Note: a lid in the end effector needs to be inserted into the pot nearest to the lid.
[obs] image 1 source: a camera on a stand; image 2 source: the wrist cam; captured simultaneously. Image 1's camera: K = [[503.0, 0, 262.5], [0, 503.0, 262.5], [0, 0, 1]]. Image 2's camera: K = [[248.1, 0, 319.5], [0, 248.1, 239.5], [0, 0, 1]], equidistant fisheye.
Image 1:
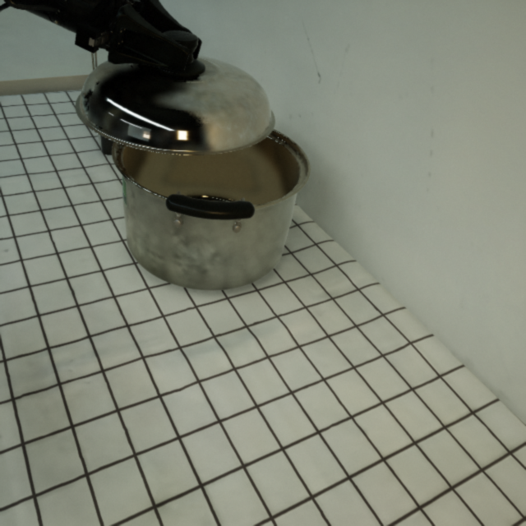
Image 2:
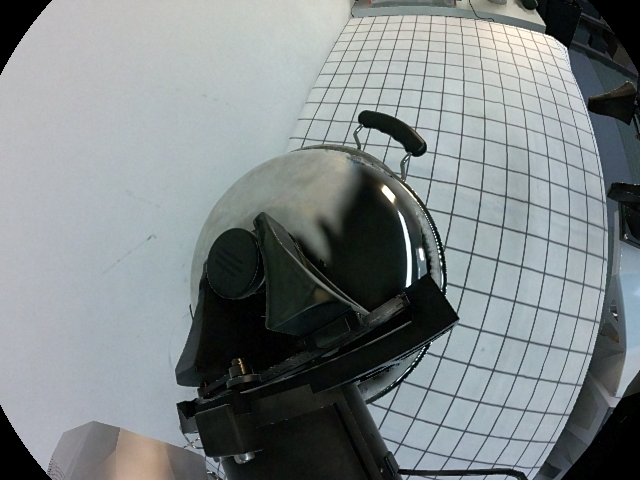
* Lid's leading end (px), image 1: [178, 108]
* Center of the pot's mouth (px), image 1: [214, 153]
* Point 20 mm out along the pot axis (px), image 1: [215, 137]
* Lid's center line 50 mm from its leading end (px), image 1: [180, 62]
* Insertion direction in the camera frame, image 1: [-0.14, 0.77, 0.63]
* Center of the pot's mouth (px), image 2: [300, 241]
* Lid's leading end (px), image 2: [297, 277]
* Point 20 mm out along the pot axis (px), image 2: [290, 236]
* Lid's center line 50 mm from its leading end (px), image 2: [259, 268]
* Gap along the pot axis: 42.4 mm
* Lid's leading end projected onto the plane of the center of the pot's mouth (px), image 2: [318, 282]
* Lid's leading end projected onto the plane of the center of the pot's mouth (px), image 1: [177, 143]
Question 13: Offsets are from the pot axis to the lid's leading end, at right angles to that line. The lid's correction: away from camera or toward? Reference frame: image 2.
Away from the camera.
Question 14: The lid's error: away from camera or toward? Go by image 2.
Toward the camera.
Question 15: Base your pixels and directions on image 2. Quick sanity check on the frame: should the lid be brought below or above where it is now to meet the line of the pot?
Above
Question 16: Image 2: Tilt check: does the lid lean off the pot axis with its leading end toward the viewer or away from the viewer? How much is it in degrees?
0°
